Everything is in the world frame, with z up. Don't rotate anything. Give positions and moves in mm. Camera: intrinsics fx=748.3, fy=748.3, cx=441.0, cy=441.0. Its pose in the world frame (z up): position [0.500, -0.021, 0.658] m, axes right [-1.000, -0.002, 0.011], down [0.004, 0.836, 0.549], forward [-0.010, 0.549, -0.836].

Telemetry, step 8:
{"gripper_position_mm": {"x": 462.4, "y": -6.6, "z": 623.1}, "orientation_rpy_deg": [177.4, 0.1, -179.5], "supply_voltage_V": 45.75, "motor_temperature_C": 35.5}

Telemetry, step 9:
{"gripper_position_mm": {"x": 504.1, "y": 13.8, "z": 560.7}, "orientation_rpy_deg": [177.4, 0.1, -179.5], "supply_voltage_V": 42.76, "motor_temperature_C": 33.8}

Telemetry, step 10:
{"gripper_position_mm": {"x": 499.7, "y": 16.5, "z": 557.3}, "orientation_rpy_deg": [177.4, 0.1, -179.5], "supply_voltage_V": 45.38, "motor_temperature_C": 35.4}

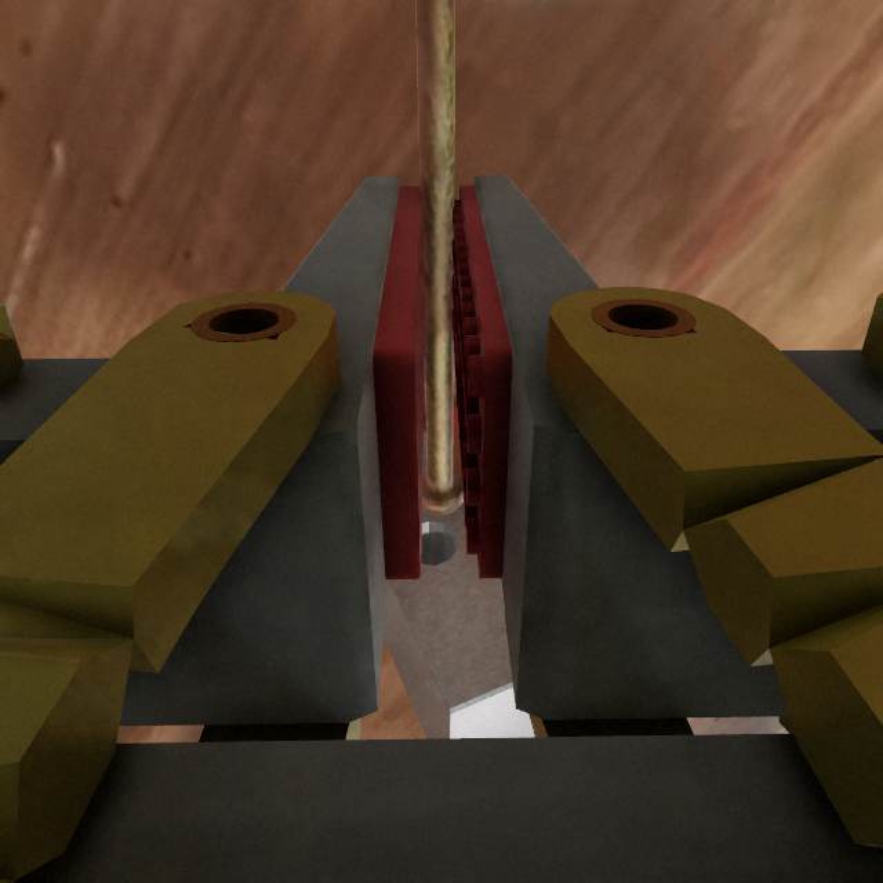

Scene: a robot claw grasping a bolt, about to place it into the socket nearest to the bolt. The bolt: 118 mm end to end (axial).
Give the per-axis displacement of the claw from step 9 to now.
{"x": -4.4, "y": 2.7, "z": -3.4}

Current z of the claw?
557.3 mm

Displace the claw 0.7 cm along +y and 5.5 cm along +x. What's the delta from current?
{"x": 55.0, "y": 7.0, "z": 0.0}
